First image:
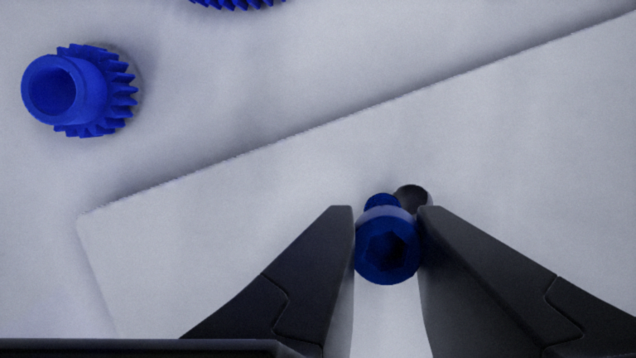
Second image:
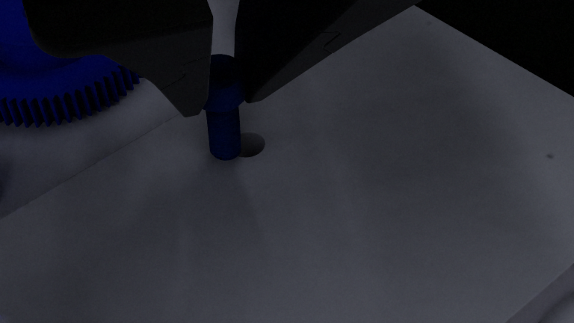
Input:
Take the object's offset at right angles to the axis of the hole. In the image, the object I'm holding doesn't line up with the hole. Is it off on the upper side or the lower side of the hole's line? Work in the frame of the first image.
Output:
lower

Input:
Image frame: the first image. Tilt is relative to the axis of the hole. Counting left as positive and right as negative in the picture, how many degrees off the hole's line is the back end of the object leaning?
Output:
-2°

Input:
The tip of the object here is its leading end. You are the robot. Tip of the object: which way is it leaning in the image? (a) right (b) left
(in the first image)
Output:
b

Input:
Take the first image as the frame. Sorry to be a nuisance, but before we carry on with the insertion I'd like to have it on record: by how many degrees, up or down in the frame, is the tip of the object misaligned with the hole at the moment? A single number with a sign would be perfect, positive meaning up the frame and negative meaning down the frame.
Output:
+5°

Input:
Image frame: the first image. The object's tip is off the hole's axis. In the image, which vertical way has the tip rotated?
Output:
Up

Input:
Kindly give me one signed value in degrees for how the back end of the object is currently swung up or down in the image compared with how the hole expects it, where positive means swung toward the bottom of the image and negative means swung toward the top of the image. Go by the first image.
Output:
+5°

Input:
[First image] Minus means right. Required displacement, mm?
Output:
-6.2 mm
